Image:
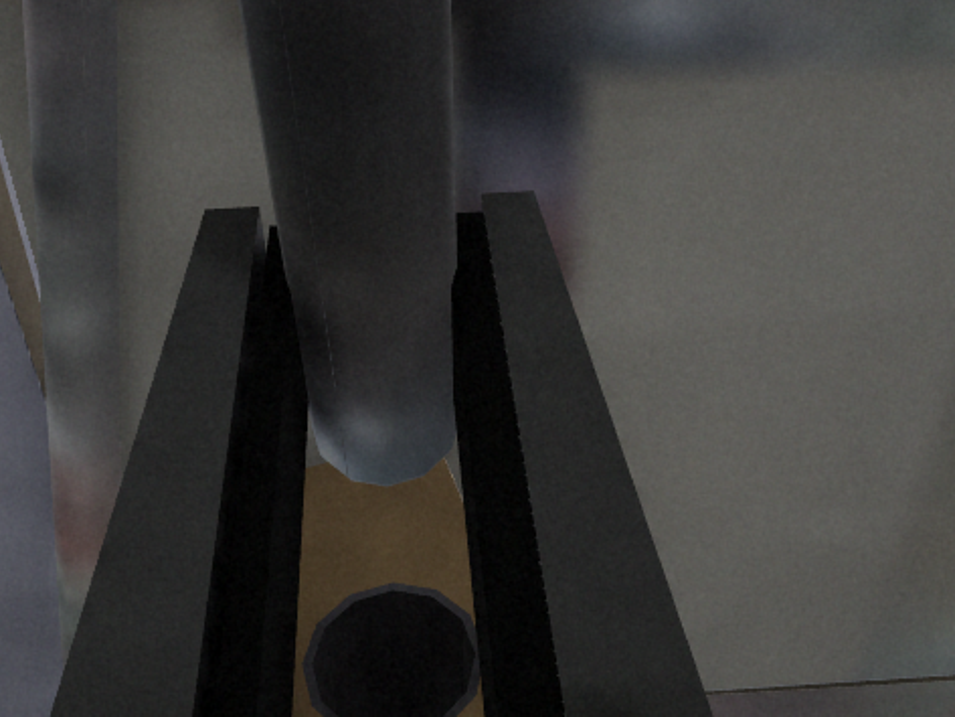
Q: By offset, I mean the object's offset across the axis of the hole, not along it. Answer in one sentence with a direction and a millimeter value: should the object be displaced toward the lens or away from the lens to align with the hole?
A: It should be displaced 2.5 mm away from the lens.
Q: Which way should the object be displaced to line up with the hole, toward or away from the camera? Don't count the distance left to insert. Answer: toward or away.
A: away
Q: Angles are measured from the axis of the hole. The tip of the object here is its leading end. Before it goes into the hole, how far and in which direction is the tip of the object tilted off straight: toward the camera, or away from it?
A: 8° away from the camera
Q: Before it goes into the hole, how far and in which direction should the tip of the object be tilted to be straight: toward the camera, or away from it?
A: 8° toward the camera
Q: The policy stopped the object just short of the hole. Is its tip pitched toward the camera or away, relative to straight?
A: Its tip is pitched away from the camera.
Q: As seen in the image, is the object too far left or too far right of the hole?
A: Too far right
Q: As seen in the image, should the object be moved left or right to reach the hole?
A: Left
